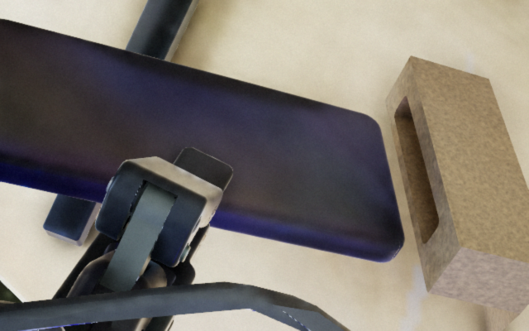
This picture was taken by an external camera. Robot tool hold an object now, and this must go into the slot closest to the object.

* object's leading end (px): (388, 186)
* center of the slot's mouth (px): (414, 164)
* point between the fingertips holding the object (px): (203, 178)
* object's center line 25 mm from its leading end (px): (336, 174)
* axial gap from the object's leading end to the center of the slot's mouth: 8.8 mm
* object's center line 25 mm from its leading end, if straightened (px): (336, 173)
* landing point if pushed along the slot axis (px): (407, 191)
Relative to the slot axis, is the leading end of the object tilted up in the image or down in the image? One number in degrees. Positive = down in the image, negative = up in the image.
-1
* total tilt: 1°
